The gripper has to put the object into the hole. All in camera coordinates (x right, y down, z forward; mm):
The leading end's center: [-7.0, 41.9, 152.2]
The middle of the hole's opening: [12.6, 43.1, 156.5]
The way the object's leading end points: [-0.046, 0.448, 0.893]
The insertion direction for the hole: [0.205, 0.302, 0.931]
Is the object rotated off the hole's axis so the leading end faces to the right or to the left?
left
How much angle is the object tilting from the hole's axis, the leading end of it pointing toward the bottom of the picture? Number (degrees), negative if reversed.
9
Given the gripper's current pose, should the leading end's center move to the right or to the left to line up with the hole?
right
